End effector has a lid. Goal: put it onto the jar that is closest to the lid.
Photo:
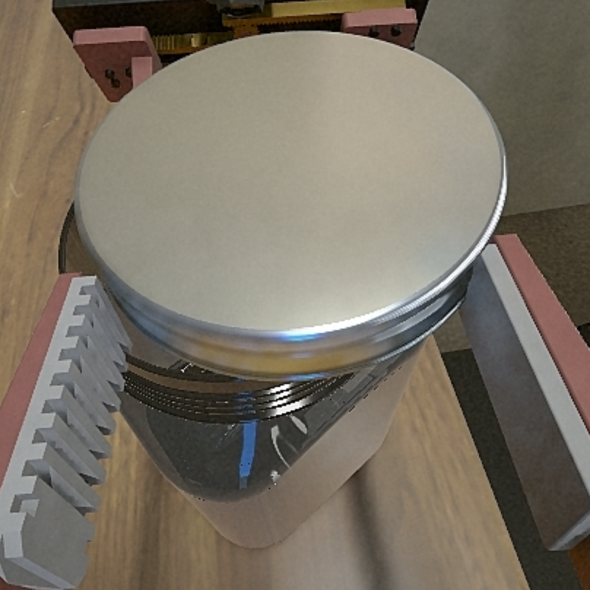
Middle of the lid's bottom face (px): (293, 200)
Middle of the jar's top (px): (231, 218)
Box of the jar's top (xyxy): [57, 110, 404, 380]
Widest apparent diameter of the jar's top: 350 px
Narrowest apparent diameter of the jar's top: 269 px
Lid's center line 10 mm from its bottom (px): (289, 167)
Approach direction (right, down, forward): [0.03, 0.59, 0.80]
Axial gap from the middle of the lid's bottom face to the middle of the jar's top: 3.9 mm
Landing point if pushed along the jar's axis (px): (293, 212)
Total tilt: 3 degrees
